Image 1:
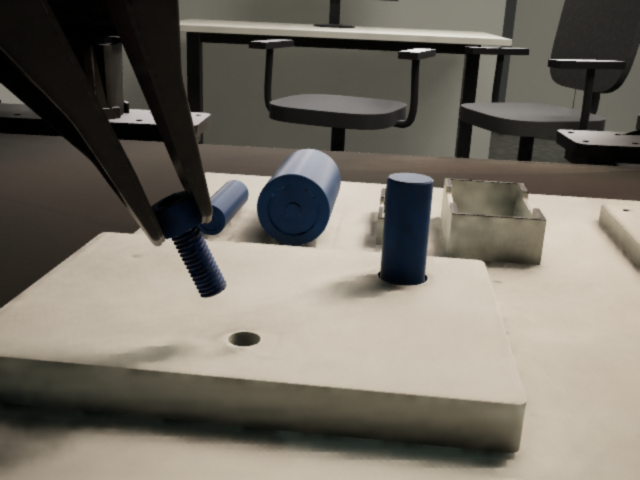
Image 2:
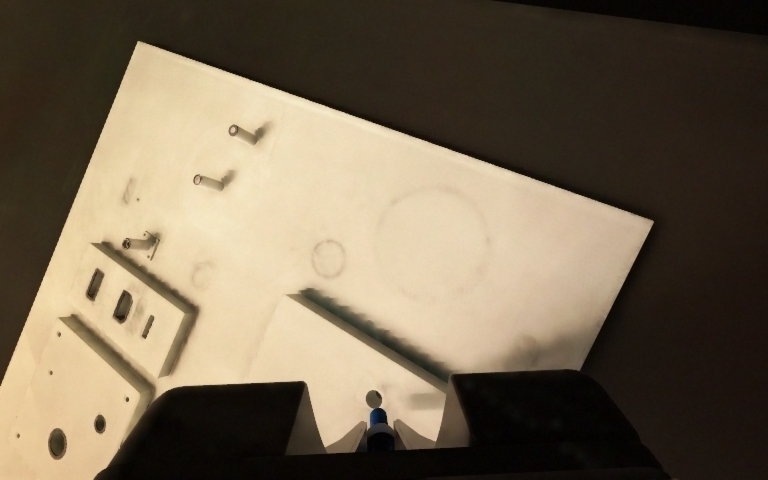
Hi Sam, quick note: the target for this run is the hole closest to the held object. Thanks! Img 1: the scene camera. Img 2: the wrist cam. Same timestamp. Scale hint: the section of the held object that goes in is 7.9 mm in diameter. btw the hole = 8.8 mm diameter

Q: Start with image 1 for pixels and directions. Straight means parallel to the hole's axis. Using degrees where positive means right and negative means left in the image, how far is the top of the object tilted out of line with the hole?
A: -24°
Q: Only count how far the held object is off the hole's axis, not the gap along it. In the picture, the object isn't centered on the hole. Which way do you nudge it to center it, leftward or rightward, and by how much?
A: Rightward, 8.2 mm
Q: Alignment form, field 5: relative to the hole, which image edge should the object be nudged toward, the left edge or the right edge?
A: Right edge
